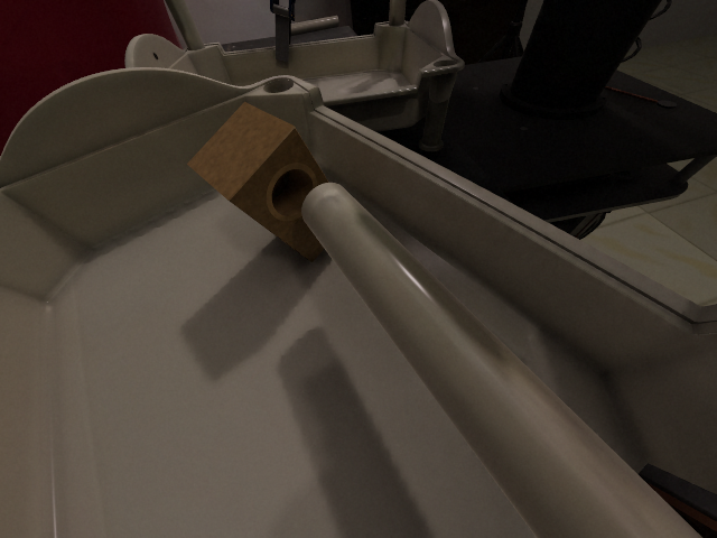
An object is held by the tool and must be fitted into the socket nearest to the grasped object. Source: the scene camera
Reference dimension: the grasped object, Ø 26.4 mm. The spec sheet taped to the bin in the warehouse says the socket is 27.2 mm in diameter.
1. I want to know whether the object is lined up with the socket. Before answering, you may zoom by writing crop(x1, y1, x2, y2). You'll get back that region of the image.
crop(170, 60, 490, 380)
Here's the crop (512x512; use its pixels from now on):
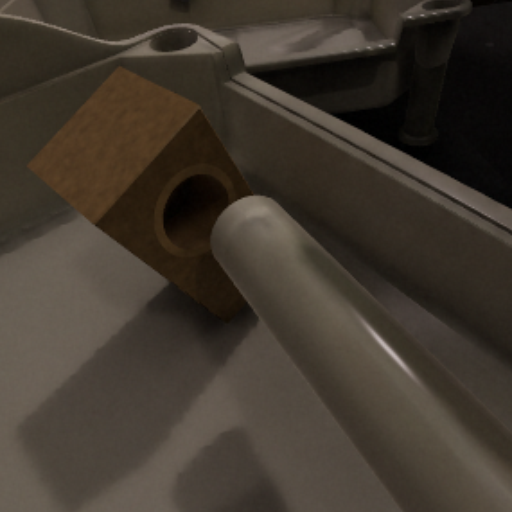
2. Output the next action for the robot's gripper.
Tilt the object's rear end 10.7° toward the top of the picture and 9.1° to the far side, pivoting on its leading end. Move the object 3.8 mm toward the bottom of the picture. Then push it straight in.
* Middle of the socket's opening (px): (198, 213)
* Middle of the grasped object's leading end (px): (248, 234)
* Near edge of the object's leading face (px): (220, 212)
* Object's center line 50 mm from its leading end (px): (339, 337)
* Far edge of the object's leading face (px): (272, 251)
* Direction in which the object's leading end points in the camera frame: [-0.53, -0.66, 0.53]
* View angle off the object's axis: 41.8°
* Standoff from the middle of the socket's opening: 23.6 mm
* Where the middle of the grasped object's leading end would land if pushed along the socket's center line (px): (204, 204)
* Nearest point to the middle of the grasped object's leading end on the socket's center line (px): (242, 244)
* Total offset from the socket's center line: 3.8 mm
